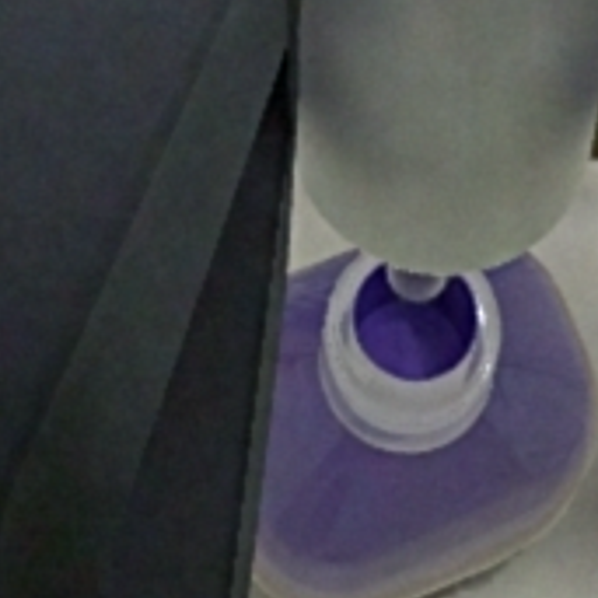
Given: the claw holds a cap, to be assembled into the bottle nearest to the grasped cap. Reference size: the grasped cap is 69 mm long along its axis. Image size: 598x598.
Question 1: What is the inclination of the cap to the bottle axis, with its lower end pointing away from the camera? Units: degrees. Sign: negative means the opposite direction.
-1
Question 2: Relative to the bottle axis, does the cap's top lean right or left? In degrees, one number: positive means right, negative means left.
-1
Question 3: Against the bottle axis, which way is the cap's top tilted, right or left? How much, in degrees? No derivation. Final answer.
left, 1 degree
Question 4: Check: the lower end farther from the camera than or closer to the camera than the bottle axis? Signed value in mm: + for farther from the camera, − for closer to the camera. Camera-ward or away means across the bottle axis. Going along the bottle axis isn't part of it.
-1.7
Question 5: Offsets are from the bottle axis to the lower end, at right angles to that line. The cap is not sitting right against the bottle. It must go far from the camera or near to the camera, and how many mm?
Far from the camera, by 1.7 mm.
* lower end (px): [415, 277]
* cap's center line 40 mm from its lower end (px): [452, 41]
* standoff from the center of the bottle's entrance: 15.2 mm
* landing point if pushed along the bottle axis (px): [404, 337]
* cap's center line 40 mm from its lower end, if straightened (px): [458, 59]
